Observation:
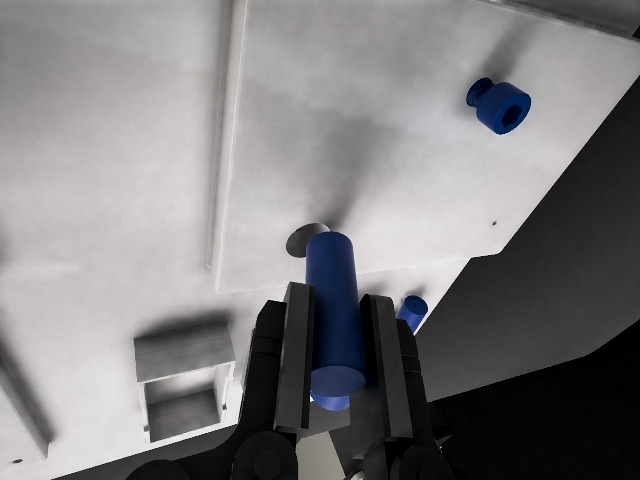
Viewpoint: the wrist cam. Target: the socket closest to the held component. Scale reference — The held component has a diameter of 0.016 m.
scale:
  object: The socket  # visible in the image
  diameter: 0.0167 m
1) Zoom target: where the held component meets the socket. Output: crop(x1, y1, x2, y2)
crop(230, 130, 510, 410)
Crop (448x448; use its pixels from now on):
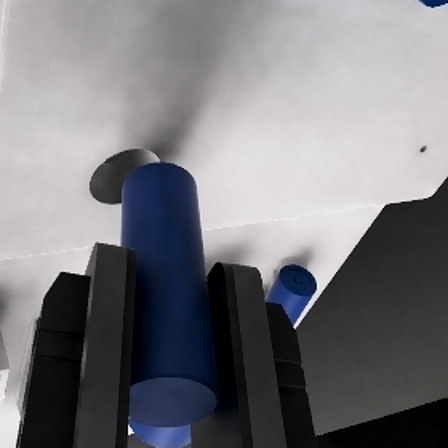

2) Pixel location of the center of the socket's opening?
(125, 177)

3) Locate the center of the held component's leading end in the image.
(159, 189)

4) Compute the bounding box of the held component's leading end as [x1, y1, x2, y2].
[122, 160, 196, 215]

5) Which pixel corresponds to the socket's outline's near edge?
(113, 155)

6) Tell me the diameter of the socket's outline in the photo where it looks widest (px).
75 px

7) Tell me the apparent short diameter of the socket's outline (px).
48 px

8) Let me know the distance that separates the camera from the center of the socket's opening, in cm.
13.5 cm

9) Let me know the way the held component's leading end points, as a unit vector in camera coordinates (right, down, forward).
[0.00, -0.65, 0.76]

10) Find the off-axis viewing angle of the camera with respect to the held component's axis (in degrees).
42 deg

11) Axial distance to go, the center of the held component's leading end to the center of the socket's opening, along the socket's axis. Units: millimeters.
8.0 mm

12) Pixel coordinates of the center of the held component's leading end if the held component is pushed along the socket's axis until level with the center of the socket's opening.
(145, 164)

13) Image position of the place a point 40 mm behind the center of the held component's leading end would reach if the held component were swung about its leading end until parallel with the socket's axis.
(248, 350)

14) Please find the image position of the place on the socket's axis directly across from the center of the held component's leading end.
(138, 203)

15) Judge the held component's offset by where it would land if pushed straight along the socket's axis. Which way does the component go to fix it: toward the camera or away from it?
Away from the camera, 0.9 mm.

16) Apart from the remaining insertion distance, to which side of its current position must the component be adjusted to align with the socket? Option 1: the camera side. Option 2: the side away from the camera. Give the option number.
2

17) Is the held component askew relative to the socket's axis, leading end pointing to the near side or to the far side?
Far side

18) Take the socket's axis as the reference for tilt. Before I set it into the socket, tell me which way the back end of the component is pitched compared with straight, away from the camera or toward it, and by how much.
Toward the camera by 14°
